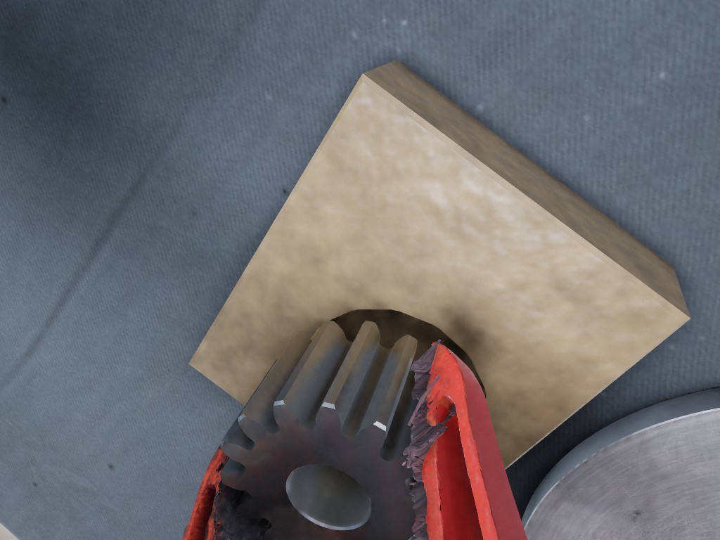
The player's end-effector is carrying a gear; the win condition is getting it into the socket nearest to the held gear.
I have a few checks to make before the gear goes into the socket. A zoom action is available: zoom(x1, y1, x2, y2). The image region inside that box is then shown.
zoom(190, 190, 540, 540)
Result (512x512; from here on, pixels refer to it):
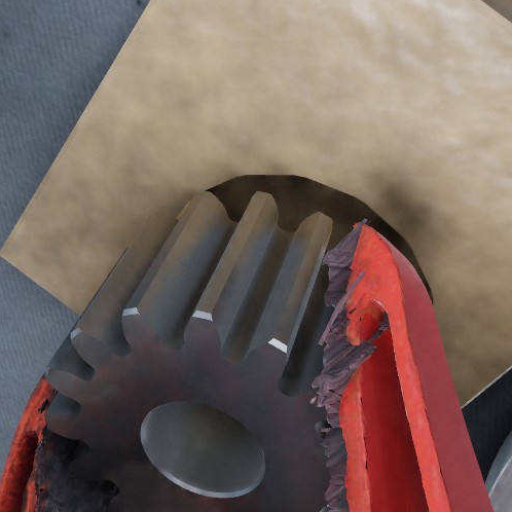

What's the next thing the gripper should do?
Swing the gear's tail end 3 deg to the left and 2 deg toward the viewer, pivoting on its leading end. Shift the gear 3.4 mm to the right and 3.2 mm away from the viewer. Then guide it straight in.
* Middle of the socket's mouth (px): (290, 299)
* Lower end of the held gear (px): (258, 313)
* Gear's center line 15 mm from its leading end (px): (227, 388)
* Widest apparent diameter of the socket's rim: 285 px
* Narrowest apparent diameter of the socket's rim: 222 px
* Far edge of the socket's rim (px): (244, 391)
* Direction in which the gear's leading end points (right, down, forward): [0.28, -0.46, 0.84]
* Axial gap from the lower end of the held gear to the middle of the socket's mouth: 9.8 mm
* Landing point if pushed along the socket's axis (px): (277, 275)
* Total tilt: 4 deg
